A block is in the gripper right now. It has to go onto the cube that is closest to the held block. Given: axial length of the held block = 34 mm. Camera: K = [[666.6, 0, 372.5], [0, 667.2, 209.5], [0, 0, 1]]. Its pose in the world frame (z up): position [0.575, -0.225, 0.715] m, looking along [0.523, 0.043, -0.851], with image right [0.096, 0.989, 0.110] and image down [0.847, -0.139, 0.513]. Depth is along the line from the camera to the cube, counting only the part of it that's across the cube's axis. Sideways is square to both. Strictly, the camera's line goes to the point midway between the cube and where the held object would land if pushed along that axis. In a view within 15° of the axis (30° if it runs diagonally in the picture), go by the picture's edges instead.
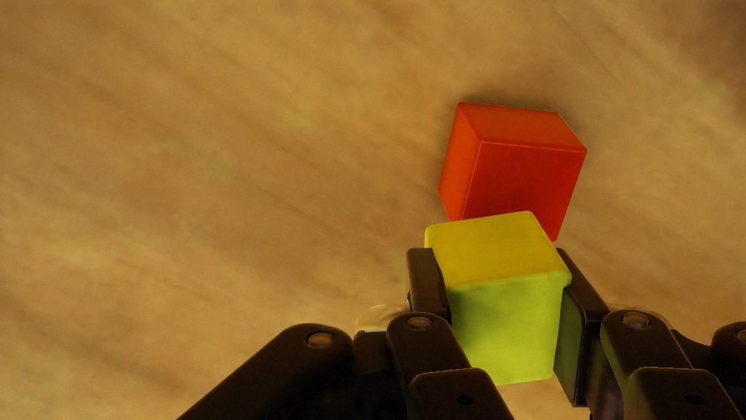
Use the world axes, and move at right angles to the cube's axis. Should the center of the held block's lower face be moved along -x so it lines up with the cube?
yes
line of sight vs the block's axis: 29°

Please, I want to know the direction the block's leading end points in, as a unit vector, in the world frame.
[0.15, 0.07, -0.99]
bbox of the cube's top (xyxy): [454, 139, 589, 244]

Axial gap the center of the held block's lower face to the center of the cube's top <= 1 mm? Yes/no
no
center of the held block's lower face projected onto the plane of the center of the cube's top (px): (458, 223)

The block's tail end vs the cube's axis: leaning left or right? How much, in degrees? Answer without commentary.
0°

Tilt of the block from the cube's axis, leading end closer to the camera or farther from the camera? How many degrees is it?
farther, 10°

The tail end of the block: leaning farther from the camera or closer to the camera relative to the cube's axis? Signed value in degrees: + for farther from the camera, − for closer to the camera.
-10

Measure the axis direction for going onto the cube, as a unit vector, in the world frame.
[0.00, 0.00, -1.00]
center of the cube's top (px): (520, 194)
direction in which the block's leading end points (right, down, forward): [-0.02, -0.39, 0.92]
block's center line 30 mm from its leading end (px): (496, 325)
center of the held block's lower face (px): (475, 264)

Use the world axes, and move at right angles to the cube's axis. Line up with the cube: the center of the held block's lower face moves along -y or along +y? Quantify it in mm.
+y, 18.7 mm
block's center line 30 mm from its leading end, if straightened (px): (506, 340)
